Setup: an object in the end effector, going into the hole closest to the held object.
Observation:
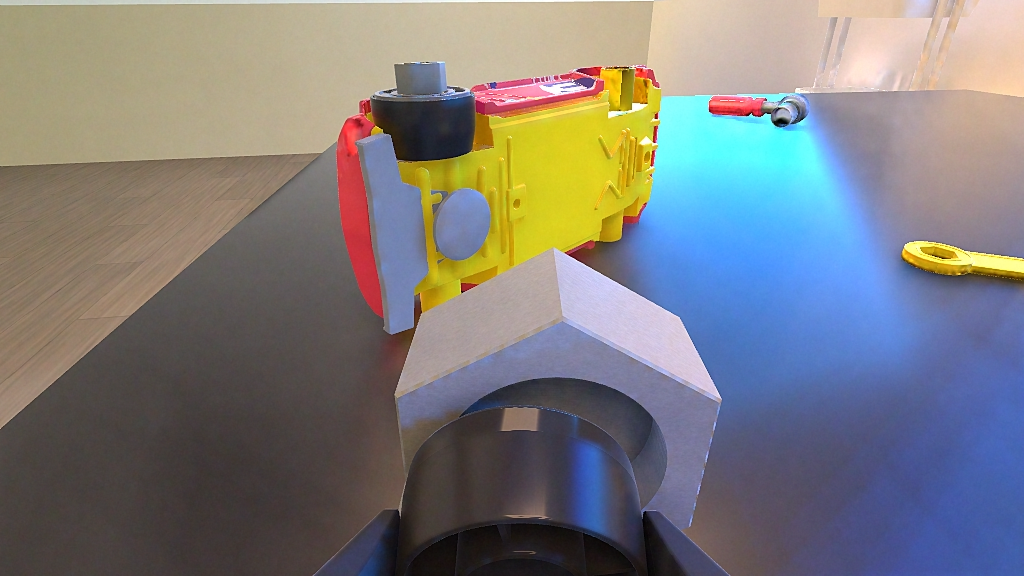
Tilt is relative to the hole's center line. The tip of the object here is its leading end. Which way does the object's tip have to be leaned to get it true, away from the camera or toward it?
Away
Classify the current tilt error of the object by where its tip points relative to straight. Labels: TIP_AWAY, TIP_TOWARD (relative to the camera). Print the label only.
TIP_TOWARD
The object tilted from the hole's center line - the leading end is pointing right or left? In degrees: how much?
0 deg
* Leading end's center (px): [520, 483]
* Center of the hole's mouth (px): [553, 467]
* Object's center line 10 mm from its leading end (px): [520, 526]
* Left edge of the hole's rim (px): [442, 469]
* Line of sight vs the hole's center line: 47 deg
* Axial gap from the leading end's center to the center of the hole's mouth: 4.2 mm
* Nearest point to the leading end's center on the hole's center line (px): [554, 482]
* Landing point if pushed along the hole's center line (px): [520, 467]
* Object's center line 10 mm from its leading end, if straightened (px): [520, 524]
